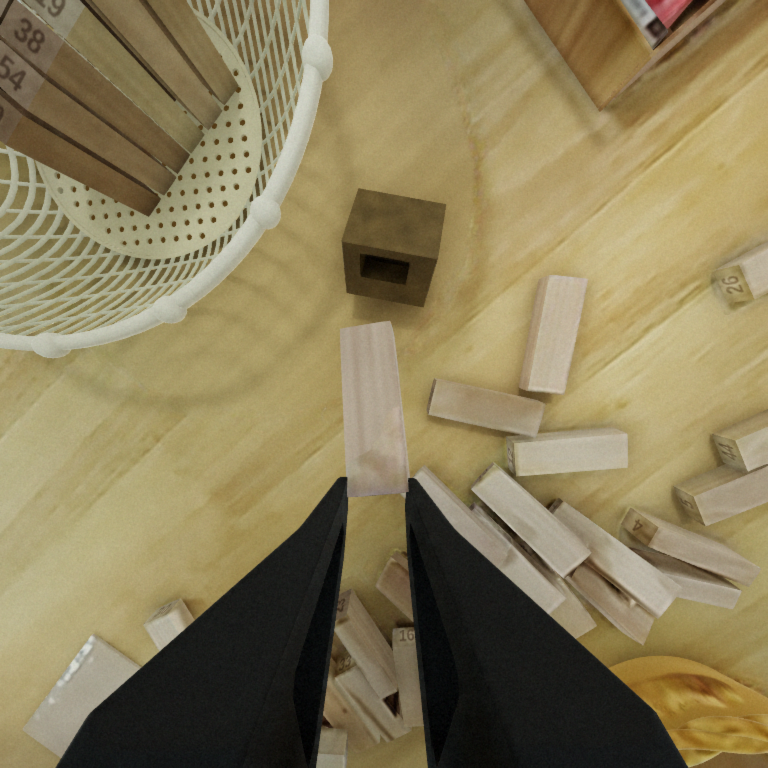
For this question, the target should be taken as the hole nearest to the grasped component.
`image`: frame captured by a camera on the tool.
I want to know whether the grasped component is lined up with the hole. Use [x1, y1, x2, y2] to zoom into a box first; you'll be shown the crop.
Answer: [130, 110, 500, 480]
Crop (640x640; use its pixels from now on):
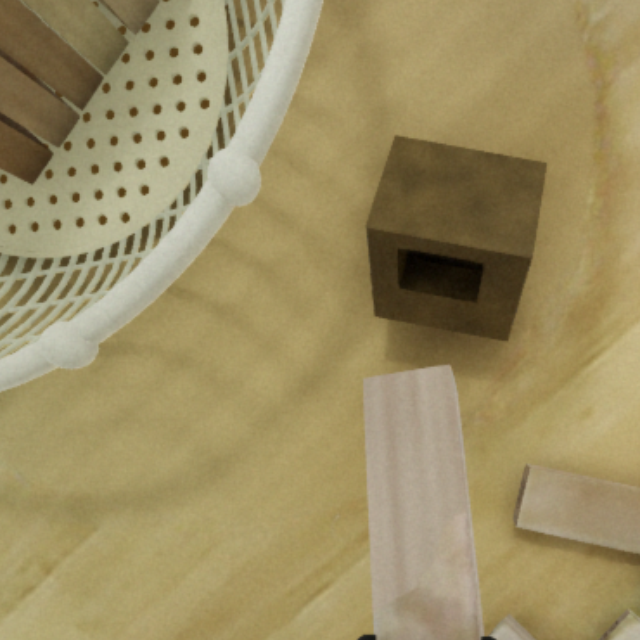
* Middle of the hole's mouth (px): (439, 276)
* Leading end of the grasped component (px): (411, 383)
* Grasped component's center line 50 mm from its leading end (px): (427, 586)
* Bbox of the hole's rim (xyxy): [397, 247, 484, 303]
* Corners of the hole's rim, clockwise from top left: (397, 247), (484, 263), (477, 303), (398, 288)
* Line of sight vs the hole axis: 47°
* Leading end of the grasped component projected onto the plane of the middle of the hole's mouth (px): (437, 275)
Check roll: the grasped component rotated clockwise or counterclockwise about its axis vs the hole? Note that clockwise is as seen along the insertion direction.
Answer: Counterclockwise
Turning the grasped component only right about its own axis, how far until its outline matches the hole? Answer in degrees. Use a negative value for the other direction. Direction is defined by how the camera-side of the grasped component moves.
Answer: 12
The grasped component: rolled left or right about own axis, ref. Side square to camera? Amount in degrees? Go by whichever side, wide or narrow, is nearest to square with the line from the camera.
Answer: Left, 10°
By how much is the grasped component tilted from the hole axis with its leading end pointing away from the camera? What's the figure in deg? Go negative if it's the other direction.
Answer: -1
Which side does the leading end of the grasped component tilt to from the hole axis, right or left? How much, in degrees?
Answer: Left, 16°
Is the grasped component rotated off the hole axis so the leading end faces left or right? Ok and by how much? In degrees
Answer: Left, 16°
